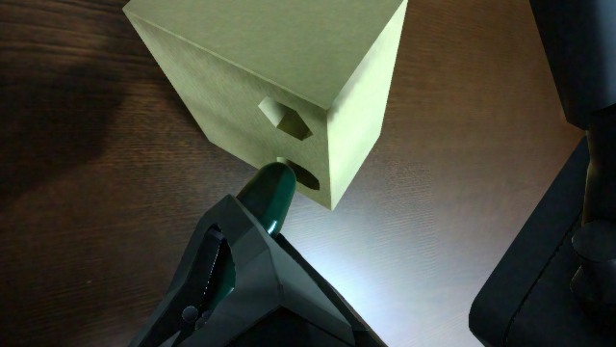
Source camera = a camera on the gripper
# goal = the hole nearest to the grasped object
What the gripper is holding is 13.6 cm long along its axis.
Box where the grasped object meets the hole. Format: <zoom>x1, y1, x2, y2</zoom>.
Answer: <zoom>120, 57, 410, 347</zoom>
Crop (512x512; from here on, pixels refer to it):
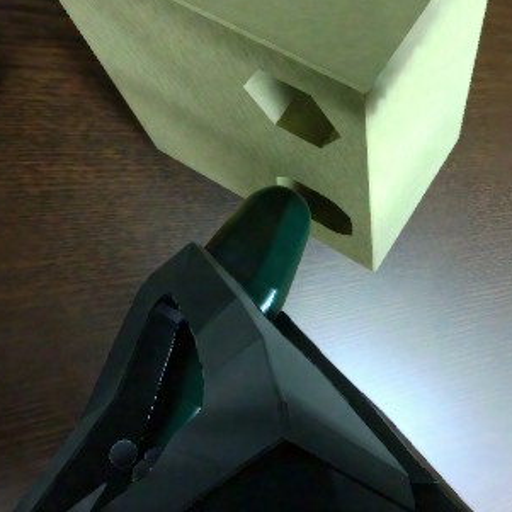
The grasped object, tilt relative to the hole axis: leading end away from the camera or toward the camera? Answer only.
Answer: Away
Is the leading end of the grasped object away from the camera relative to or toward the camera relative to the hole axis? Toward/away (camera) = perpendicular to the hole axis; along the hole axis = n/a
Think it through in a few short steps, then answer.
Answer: Leading end at [291, 192], hole at [314, 206]
Gap along the axis ≈ 2.9 mm
Pushed straight in, it lands at [298, 182]
Its miss has a component of 10.6 px toward the camera
Scale that way ≈ 1.29 px/mm
Offset = 10.6 / 1.29 = 8.2 mm
Answer: Toward
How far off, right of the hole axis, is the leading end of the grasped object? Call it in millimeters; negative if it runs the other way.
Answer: -6.1
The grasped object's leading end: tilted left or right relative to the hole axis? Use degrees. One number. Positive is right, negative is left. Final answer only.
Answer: -5
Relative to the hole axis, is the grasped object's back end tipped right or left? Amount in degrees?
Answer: Right, 5°
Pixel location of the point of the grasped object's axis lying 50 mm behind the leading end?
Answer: [171, 405]
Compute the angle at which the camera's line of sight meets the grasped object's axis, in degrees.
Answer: 69°
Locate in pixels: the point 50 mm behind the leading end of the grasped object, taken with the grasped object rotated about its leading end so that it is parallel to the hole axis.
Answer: [151, 392]
